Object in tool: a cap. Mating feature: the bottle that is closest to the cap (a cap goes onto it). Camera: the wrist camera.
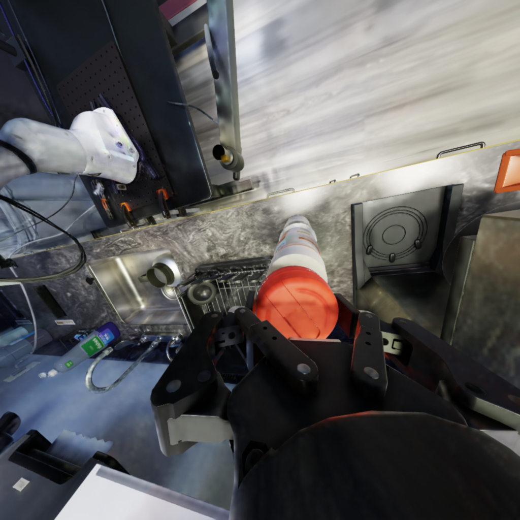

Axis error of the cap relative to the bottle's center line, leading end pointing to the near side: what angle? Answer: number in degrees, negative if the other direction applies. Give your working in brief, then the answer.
If it were straight, the cap would be seen about 35° from end-on
It's seen about 31° from end-on
Its rear end leans 35 - 31 = 4° to the near side, so its leading end points to the far side
Final answer: -4
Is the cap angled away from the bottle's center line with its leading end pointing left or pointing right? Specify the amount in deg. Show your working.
Leading end at (291, 299)
30 mm back along its center line: (297, 317)
If it were straight, that would be at (290, 319)
The difference has a component of 6.6 px right
At about 1.18 px/mm, that's 6.6 / 1.18 = 5.6 mm
Its rear end leans asin(5.6 / 30) = 11° that way, so its leading end points left
Final answer: 11 degrees left
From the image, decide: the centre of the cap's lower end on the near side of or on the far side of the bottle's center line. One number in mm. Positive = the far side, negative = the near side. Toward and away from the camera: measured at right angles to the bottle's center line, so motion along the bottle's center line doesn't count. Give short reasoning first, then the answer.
Leading end at (291, 299), bottle at (295, 283)
Gap along the axis ≈ 12.1 mm
Pushed straight on, it lands at (292, 293)
Its miss has a component of 10.1 px to the far side
Scale that way ≈ 0.79 px/mm
Offset = 10.1 / 0.79 = 12.8 mm
Final answer: +12.8
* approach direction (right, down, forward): [0.21, -0.36, 0.91]
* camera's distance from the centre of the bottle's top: 17.8 cm
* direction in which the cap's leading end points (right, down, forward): [0.03, -0.28, 0.96]
